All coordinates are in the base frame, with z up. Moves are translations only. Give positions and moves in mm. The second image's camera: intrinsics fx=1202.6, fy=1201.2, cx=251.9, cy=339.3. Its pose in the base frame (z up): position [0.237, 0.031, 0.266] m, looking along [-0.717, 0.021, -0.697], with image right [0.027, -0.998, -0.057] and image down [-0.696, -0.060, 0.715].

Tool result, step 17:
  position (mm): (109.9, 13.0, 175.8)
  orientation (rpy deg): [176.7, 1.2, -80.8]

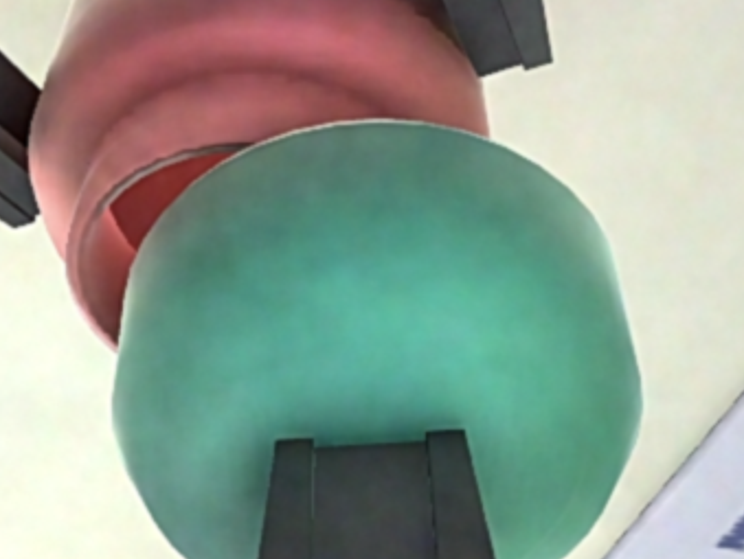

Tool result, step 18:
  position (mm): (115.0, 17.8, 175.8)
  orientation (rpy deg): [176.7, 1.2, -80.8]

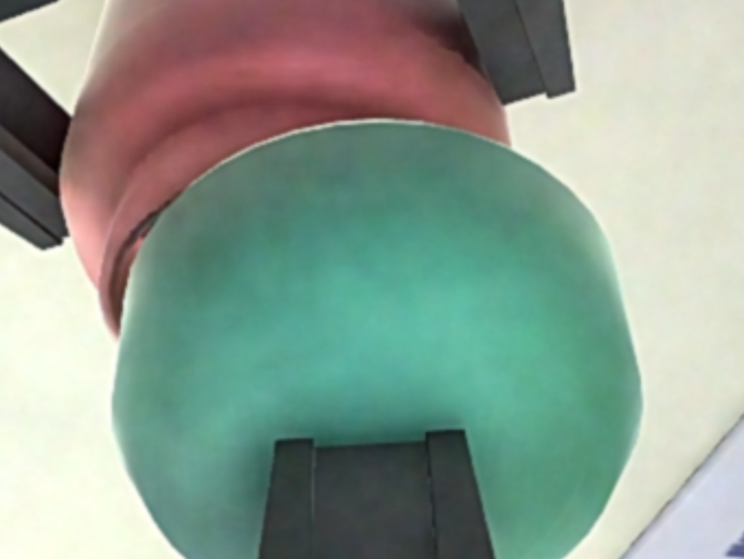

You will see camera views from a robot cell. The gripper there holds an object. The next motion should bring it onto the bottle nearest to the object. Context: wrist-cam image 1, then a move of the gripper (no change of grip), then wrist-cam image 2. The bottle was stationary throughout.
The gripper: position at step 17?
(109.9, 13.0, 175.8)
